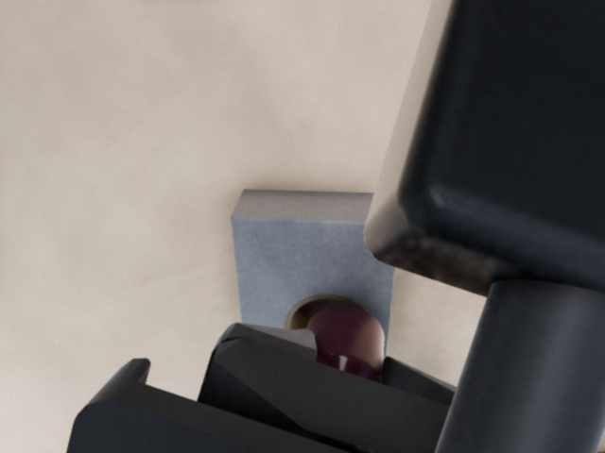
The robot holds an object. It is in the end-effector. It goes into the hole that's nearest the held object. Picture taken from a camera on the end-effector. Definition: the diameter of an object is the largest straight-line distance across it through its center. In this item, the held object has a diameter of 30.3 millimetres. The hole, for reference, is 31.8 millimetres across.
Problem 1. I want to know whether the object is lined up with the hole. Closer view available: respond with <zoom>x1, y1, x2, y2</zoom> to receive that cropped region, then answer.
<zoom>200, 200, 420, 420</zoom>
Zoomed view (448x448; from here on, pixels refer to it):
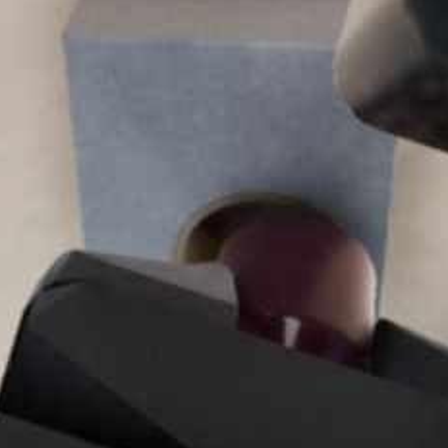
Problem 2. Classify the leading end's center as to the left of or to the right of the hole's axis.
right
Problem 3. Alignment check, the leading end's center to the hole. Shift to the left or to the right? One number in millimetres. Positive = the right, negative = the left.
-6.6
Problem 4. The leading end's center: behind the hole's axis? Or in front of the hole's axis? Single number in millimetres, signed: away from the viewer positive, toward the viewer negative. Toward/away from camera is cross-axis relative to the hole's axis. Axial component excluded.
-3.1
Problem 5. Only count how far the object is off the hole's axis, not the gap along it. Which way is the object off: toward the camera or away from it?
Toward the camera, 3.1 mm.
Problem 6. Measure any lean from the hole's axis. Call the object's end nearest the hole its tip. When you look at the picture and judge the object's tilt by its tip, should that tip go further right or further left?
The tip should go further left.
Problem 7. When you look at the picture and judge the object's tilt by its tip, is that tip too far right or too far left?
The tip is too far right.
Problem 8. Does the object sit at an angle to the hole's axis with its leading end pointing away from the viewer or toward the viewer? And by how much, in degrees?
2 degrees away
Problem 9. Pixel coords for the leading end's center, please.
(295, 275)
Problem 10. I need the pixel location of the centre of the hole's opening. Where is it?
(261, 264)
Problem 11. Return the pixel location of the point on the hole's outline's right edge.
(342, 269)
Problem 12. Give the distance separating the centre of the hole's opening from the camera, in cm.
19.9 cm
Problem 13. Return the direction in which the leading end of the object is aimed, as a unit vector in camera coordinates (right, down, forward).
[0.16, -0.47, 0.87]
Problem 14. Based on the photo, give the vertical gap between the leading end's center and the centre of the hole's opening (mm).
6.1
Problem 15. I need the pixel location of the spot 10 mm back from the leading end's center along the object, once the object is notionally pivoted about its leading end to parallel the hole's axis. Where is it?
(294, 313)
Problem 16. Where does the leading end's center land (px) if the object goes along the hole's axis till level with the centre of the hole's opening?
(295, 254)
